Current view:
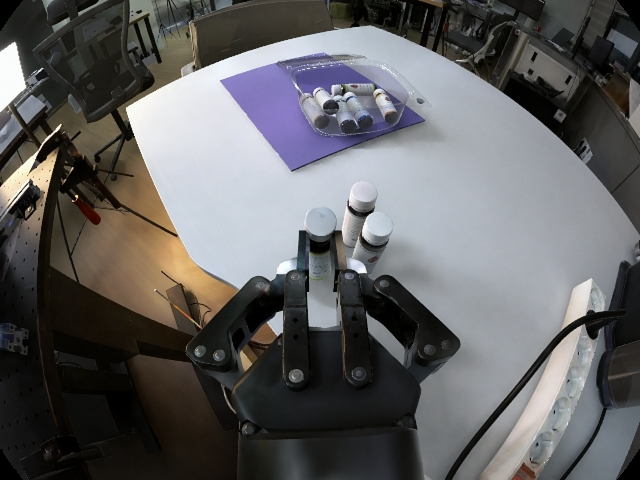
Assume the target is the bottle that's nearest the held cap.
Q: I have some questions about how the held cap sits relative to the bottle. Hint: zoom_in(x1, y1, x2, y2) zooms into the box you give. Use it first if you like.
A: zoom_in(270, 170, 370, 270)
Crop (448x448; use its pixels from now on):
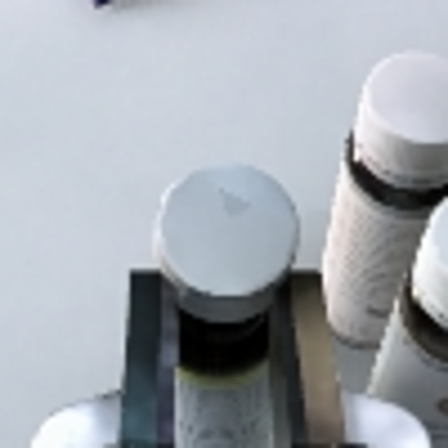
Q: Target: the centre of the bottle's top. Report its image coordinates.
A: (220, 283)
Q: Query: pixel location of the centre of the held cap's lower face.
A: (223, 255)
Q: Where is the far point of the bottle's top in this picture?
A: (222, 241)
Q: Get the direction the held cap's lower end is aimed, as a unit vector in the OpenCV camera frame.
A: [-0.04, 0.25, 0.97]
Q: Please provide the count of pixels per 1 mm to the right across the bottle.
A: 6.2
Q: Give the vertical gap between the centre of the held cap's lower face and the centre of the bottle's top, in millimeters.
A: 8.1
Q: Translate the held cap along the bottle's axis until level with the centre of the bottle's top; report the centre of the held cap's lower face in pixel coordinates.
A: (222, 281)
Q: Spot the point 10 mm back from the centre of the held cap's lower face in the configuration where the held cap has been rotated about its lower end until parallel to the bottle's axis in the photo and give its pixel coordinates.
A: (225, 221)
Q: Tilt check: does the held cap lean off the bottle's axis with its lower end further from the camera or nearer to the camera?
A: further
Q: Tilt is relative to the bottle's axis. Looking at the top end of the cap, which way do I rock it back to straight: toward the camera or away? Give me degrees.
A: Away from the camera, 13.6°
